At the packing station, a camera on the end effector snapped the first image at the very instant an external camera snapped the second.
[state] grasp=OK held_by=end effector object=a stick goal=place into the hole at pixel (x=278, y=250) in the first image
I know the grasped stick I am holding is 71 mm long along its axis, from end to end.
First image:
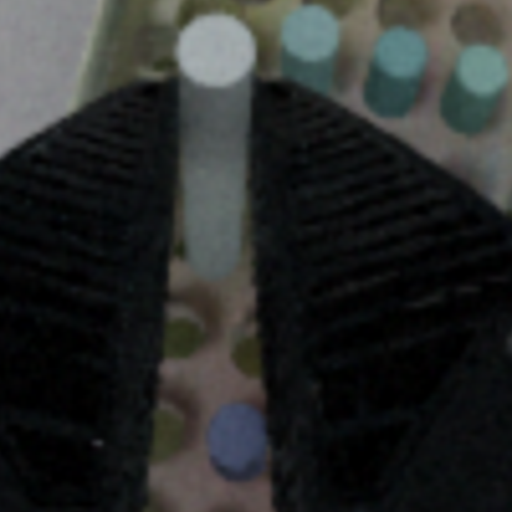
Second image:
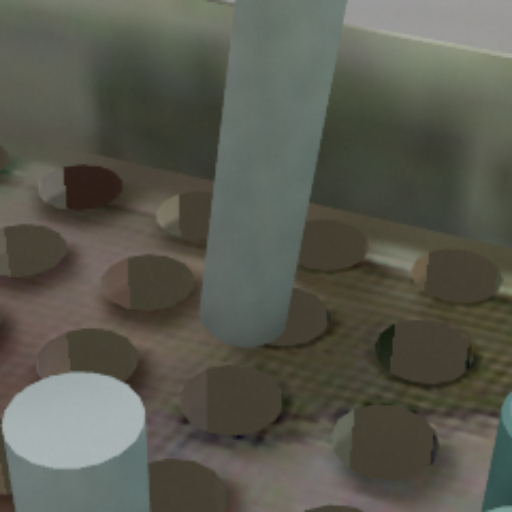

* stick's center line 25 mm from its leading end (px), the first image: (214, 195)
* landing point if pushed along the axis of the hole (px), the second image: (242, 328)
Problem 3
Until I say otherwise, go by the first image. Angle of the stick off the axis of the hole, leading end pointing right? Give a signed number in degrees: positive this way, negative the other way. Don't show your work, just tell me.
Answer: -1
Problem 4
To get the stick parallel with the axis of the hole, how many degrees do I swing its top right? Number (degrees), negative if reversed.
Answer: -1
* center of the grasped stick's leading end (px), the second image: (242, 321)
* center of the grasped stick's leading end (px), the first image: (213, 254)
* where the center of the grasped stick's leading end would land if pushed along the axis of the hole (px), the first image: (213, 255)
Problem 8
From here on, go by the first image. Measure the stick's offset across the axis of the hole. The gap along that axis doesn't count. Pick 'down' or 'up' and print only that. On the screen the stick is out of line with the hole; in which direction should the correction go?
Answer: up
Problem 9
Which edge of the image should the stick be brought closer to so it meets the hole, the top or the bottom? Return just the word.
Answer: top
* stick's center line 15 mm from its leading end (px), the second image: (263, 184)
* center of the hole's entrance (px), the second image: (231, 399)
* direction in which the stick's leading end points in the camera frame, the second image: [-0.15, 0.75, 0.64]
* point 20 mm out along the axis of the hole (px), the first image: (281, 220)
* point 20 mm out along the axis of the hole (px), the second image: (232, 200)
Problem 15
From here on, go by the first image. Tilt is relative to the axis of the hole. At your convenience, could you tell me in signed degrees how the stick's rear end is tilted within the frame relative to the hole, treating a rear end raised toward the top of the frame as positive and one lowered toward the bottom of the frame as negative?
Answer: +6°
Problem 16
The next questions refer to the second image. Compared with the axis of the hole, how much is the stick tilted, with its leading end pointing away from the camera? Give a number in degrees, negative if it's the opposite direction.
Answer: 2
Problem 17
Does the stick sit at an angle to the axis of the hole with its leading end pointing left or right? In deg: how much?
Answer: 6° left
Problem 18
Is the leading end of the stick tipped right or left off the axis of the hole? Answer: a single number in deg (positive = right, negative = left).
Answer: -6
